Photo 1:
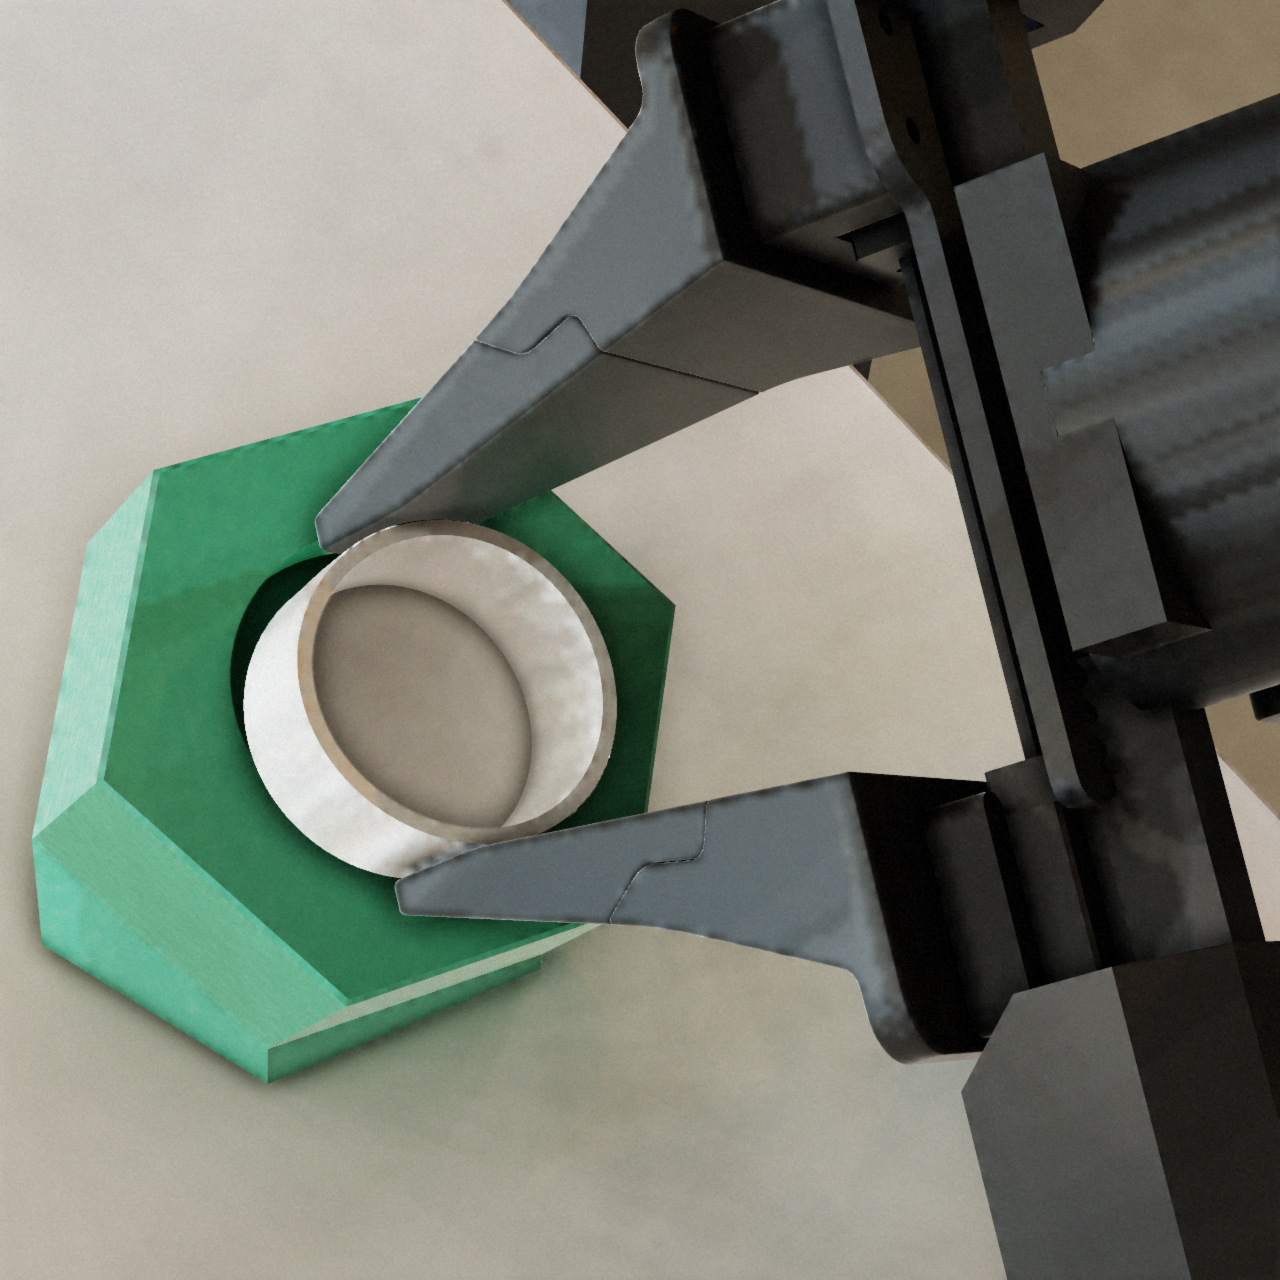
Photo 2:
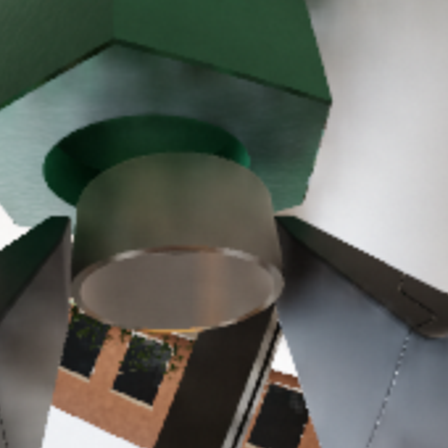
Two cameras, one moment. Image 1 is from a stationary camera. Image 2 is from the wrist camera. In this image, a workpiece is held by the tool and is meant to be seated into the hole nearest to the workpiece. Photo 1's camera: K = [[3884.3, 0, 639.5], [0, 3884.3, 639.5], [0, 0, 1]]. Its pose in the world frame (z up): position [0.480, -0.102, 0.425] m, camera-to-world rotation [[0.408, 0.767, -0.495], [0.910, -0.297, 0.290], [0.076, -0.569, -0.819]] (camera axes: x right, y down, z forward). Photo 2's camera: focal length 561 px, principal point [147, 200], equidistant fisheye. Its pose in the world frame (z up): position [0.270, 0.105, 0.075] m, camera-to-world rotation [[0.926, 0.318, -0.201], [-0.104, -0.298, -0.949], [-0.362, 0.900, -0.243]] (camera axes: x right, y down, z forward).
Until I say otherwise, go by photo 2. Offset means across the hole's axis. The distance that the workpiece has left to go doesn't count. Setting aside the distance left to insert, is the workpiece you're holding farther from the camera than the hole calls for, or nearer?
Farther
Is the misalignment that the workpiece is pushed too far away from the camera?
Yes
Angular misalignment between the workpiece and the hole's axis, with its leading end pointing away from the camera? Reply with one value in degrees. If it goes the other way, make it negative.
+6.3
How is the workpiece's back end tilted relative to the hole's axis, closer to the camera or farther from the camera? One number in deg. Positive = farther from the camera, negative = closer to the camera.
-6.3
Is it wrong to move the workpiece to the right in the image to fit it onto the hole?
Yes
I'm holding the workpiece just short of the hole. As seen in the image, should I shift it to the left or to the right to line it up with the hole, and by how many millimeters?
To the left, 5.1 mm
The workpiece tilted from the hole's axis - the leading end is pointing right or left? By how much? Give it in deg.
right, 1.3°
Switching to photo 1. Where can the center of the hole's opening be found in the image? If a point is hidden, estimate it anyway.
[398, 689]
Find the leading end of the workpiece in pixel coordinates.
[390, 728]
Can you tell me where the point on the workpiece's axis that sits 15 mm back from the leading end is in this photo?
[444, 692]
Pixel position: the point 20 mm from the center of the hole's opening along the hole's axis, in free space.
[453, 647]
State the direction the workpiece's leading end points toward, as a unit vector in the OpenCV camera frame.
[-0.46, 0.29, 0.84]
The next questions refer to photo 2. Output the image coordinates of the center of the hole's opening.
[146, 175]
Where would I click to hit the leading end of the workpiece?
[174, 205]
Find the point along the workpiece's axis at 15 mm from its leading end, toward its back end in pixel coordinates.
[176, 275]
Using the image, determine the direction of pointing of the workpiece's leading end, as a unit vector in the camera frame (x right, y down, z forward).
[0.00, -0.84, 0.54]
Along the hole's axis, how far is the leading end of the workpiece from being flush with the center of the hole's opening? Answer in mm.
4.8 mm
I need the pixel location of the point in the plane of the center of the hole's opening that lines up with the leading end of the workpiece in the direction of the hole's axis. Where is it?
[173, 184]
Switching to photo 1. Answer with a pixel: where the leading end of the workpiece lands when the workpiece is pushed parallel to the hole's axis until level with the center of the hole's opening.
[378, 738]
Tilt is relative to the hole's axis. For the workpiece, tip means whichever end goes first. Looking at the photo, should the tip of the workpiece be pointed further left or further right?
It should be pointed further right.
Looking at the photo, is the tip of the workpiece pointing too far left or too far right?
It's pointing too far left.
